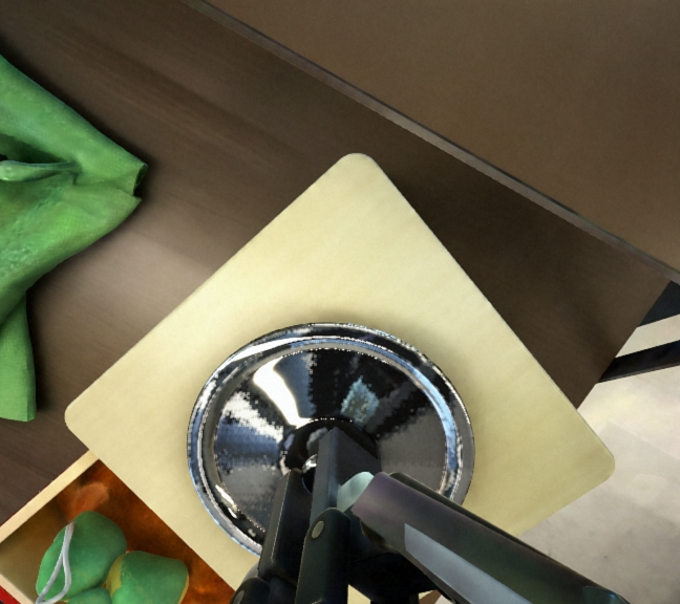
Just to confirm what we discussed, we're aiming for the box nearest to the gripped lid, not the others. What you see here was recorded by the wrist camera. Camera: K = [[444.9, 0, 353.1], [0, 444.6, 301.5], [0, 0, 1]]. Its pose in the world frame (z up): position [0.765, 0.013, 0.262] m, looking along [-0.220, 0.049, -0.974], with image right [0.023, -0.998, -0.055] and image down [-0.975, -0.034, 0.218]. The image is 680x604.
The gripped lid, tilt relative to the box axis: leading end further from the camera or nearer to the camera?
nearer

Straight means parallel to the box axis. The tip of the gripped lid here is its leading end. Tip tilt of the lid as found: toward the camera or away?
As found, the tip is tilted 2° toward the camera.

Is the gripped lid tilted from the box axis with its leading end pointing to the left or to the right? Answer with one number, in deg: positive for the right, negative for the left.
-2

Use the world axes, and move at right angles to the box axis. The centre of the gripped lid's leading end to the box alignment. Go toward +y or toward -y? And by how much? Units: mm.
+y, 0.1 mm

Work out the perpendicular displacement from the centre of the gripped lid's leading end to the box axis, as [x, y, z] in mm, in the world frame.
[0.0, 0.1, 0.0]

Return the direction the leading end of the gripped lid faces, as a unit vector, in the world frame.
[0.05, 0.03, -1.00]
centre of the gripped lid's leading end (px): (330, 456)
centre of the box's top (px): (332, 443)
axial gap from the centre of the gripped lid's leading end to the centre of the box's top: 8.6 mm
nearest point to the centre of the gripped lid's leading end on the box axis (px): (330, 456)
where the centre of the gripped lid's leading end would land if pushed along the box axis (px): (332, 443)
